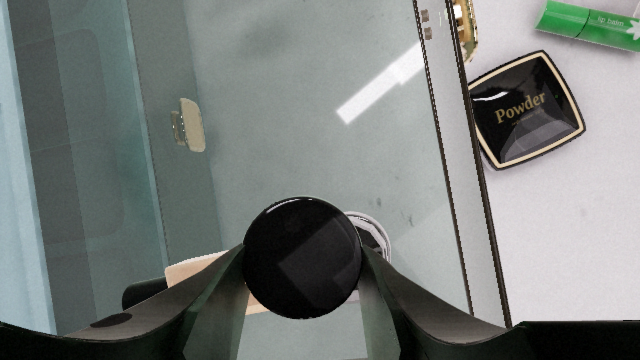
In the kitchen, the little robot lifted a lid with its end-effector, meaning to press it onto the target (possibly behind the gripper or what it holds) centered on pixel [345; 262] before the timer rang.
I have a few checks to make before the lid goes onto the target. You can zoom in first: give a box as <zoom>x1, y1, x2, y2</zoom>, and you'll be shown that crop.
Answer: <zoom>210, 120, 450, 360</zoom>
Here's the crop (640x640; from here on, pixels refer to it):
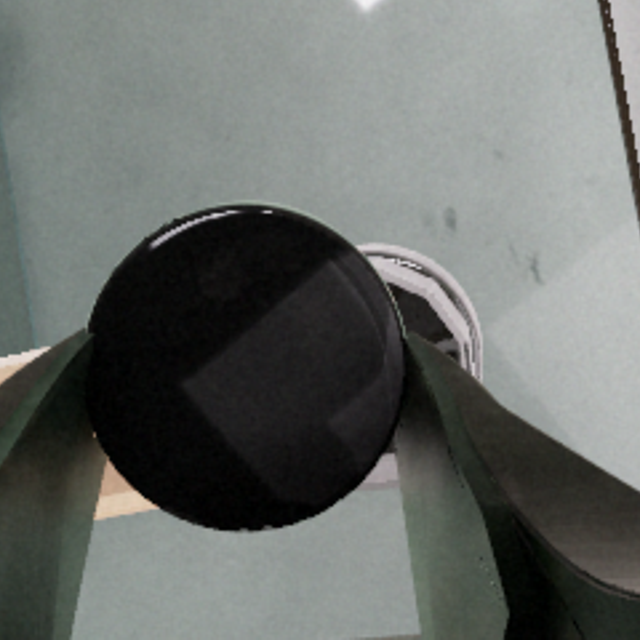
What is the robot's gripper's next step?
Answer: Swing the lid's back end 11 deg to the left, pivoting on its leading end. Shift the lid 14.9 mm to the right and 9.3 mm toward the bottom of the picture. Then push it straight on.
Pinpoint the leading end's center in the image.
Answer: (249, 346)
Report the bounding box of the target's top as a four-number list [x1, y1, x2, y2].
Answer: [252, 269, 472, 491]
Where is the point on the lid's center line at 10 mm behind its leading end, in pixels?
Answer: (246, 357)
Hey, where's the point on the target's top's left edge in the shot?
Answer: (249, 375)
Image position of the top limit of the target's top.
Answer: (360, 266)
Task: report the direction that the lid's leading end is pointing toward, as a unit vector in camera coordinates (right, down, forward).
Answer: [-0.01, 0.03, 1.00]
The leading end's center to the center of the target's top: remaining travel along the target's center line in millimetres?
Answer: Can't tell exactly from nearly end-on: about 5 to 23 mm. A side view would help.
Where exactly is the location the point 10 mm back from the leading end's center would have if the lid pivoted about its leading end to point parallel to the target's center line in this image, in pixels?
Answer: (233, 359)
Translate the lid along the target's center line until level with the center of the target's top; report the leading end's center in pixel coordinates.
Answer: (276, 324)
